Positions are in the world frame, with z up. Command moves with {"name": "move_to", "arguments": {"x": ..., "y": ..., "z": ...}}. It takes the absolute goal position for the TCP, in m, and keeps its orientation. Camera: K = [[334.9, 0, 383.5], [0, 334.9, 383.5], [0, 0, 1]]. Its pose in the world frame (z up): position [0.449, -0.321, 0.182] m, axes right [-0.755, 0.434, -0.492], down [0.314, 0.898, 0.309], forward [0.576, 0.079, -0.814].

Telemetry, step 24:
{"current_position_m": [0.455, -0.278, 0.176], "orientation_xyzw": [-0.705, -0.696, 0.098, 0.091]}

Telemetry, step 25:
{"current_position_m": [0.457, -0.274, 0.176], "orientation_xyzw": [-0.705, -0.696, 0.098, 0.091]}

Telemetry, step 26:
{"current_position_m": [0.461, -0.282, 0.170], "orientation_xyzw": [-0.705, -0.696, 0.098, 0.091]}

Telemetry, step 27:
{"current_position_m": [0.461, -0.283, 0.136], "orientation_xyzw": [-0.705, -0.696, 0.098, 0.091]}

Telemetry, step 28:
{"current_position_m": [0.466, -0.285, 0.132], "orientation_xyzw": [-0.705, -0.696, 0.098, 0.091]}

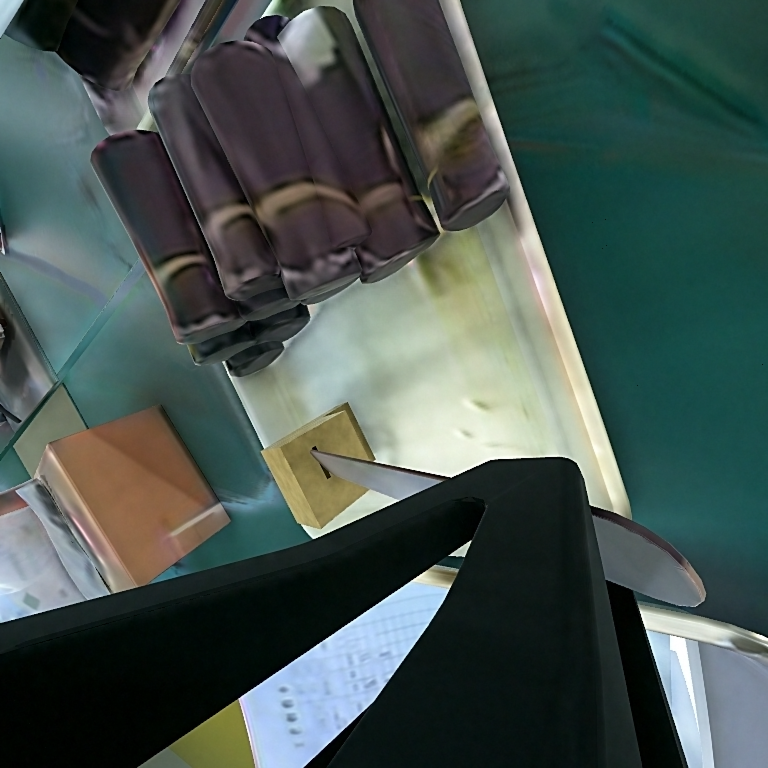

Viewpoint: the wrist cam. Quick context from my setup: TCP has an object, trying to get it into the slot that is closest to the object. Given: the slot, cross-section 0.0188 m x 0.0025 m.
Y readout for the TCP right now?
-0.285
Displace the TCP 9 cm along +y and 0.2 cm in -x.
{"name": "move_to", "arguments": {"x": 0.464, "y": -0.195, "z": 0.132}}
